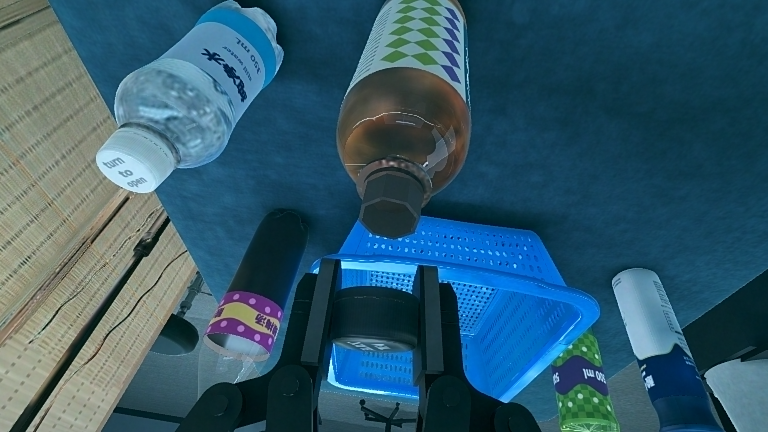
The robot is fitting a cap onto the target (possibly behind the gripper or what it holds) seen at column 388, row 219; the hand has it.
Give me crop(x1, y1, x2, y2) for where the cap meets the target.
crop(270, 150, 530, 410)
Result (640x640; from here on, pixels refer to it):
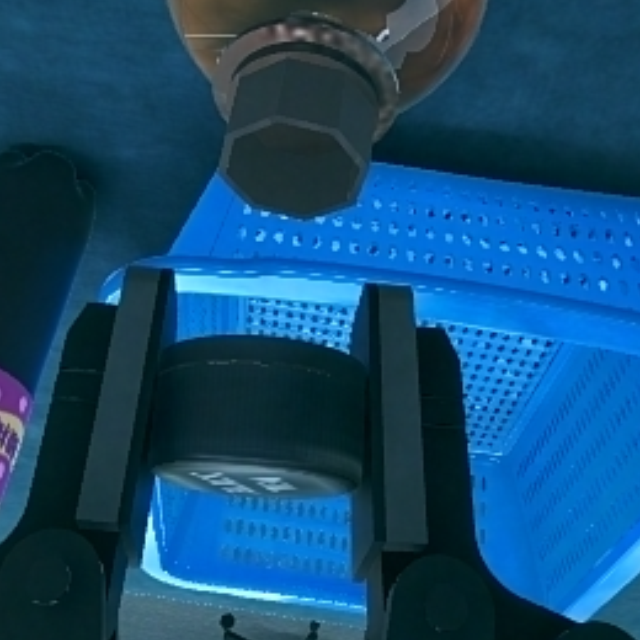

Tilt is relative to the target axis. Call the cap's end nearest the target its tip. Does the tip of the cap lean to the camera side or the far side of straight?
It leans to the camera side, by 14°.

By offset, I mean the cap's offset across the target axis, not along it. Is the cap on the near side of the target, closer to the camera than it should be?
No

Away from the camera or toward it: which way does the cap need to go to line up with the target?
toward

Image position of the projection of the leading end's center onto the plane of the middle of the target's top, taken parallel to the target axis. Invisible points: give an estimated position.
[289, 208]

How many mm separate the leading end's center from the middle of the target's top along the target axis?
29.6 mm

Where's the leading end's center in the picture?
[262, 365]

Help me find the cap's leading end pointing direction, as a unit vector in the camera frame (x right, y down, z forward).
[0.07, -0.88, 0.47]

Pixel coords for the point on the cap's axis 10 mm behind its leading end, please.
[257, 436]

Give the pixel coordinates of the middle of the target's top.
[291, 171]

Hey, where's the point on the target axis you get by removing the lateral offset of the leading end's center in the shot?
[264, 330]

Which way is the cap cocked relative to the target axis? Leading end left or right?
Left

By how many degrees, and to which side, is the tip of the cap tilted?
5° to the left
